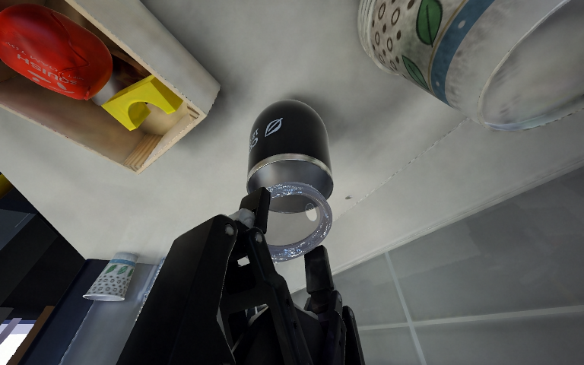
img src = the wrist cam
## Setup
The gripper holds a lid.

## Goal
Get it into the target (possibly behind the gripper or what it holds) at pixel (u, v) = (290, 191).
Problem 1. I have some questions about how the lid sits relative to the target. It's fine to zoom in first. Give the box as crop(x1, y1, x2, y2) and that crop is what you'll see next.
crop(180, 120, 370, 310)
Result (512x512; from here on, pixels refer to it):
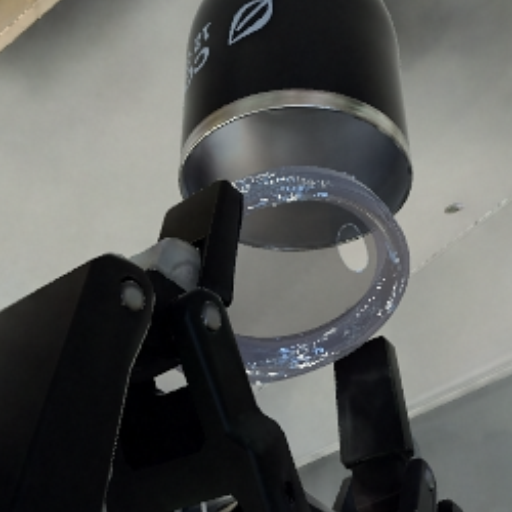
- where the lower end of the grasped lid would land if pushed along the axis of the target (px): (284, 209)
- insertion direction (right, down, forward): [-0.03, -0.76, 0.65]
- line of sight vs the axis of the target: 52.1°
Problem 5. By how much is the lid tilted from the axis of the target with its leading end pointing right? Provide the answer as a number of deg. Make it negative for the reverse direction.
-11.3
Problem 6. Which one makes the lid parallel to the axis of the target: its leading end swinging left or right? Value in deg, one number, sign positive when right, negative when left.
+11.3
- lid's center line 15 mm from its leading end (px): (294, 292)
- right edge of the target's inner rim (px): (407, 189)
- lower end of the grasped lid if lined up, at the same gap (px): (297, 242)
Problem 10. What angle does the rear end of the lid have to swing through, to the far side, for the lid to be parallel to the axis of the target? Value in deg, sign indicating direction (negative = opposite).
+19.1
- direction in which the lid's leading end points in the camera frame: [-0.22, -0.49, 0.84]
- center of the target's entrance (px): (296, 190)
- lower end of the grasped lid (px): (284, 260)
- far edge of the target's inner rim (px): (296, 249)
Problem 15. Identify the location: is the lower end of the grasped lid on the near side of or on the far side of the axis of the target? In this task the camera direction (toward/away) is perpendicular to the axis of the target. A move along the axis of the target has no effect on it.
far side
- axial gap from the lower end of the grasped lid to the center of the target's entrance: 20.5 mm
